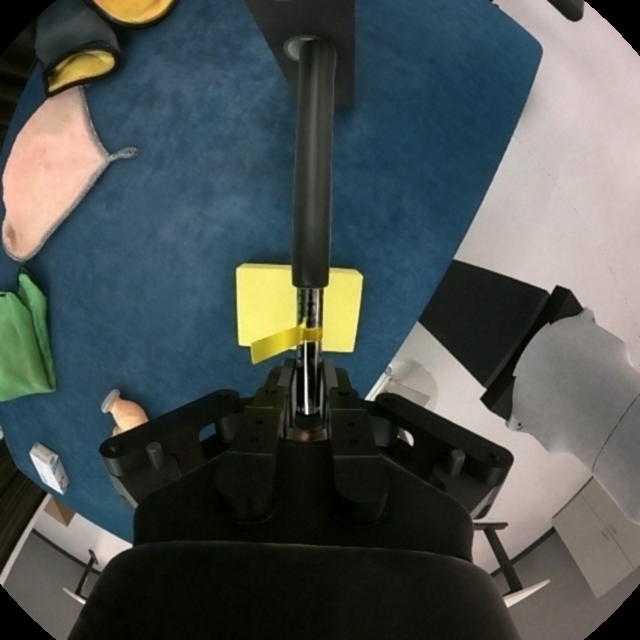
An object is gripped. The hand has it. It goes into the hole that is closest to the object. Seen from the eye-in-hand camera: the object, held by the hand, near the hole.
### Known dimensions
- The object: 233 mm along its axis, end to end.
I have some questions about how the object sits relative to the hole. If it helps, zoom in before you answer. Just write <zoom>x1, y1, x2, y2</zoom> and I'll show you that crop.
<zoom>230, 0, 430, 200</zoom>
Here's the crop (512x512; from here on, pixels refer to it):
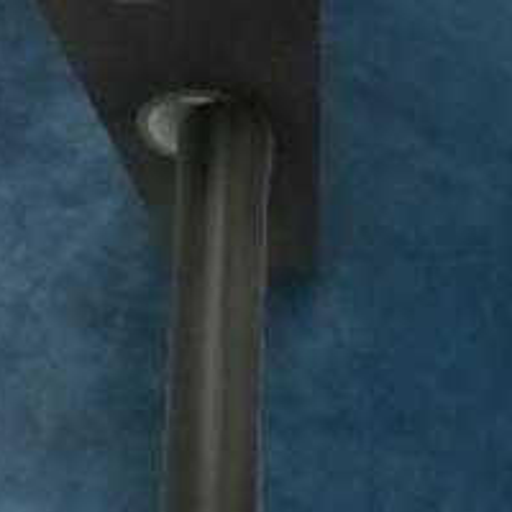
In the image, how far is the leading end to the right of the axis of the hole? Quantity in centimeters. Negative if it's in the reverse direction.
0.62
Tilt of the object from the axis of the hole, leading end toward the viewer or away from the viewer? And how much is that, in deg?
away, 6°
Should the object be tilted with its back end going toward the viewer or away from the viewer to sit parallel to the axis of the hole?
away
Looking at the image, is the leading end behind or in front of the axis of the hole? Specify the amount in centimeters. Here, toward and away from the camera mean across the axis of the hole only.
in front, 0.69 cm
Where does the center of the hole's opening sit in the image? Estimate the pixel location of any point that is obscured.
(195, 127)
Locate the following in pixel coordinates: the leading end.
(225, 129)
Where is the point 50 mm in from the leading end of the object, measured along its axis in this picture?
(217, 319)
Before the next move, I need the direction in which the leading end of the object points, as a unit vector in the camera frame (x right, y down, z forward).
[0.03, -0.97, -0.23]
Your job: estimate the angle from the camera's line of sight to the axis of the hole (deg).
55°
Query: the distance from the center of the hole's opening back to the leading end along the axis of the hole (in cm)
0.54 cm
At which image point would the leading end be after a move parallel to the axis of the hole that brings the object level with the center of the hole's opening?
(225, 110)
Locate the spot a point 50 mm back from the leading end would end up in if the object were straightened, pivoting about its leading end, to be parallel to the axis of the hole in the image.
(223, 329)
